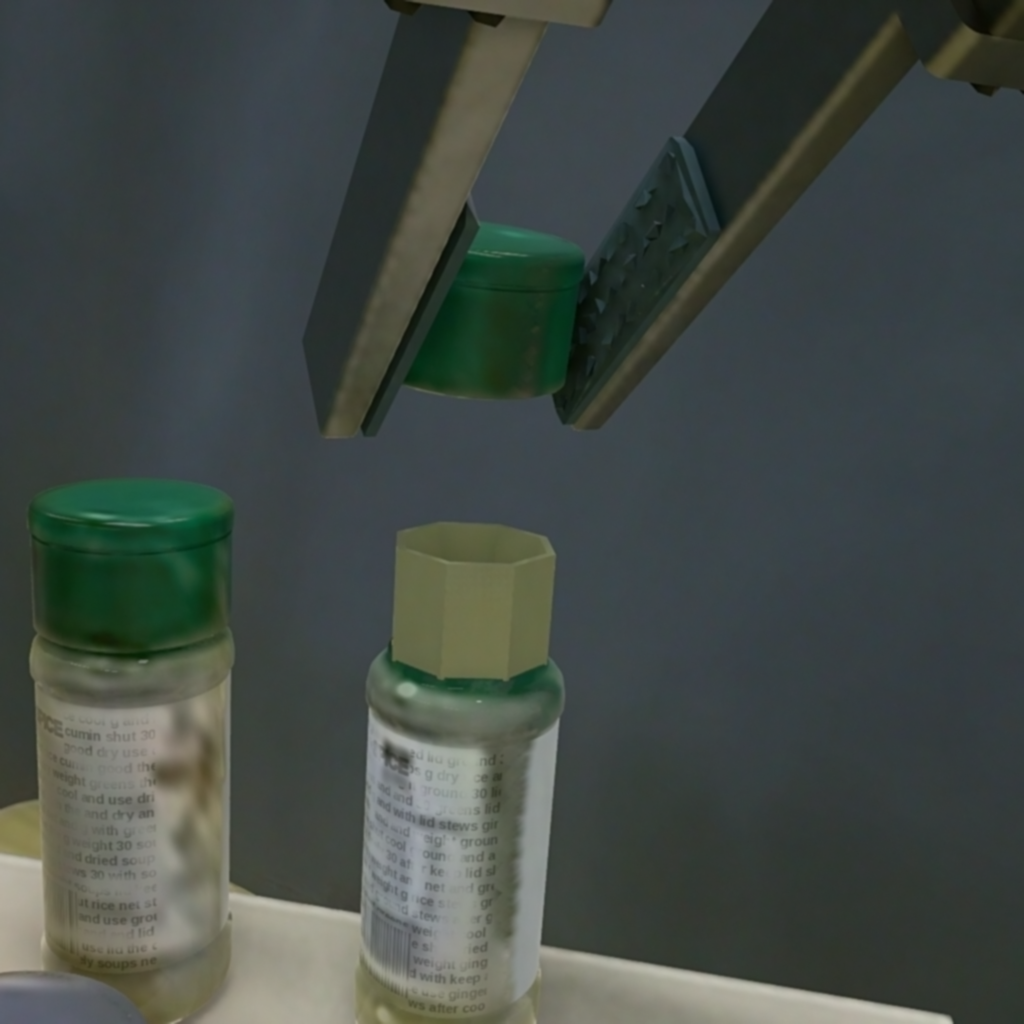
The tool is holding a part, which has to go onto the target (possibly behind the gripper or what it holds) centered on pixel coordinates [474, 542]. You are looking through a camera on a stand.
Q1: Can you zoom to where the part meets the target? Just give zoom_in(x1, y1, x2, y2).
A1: zoom_in(180, 150, 680, 650)
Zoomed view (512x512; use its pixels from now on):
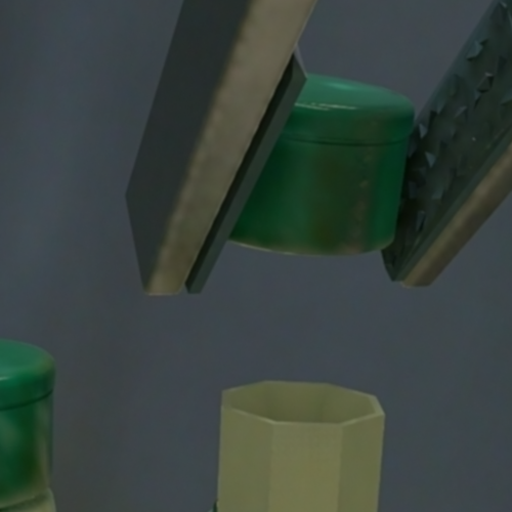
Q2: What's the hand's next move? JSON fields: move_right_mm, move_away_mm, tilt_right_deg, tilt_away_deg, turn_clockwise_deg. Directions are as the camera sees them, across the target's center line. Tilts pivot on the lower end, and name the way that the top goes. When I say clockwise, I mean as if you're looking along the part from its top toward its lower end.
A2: {"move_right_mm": 3.4, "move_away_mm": -3.6, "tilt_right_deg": -4, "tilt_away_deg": 8, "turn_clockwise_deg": 0}
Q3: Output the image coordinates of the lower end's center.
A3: (291, 226)
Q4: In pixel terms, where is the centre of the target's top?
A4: (302, 401)
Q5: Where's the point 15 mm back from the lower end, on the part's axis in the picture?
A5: (301, 136)
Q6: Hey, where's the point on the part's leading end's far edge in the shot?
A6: (294, 202)
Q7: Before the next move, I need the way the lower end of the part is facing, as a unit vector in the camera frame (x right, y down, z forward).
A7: [-0.13, 0.92, 0.37]
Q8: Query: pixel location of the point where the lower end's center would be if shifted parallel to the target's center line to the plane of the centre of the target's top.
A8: (282, 395)
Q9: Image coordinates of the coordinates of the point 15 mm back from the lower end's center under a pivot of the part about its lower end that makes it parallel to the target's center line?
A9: (296, 134)
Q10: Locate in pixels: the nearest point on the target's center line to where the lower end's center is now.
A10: (311, 230)
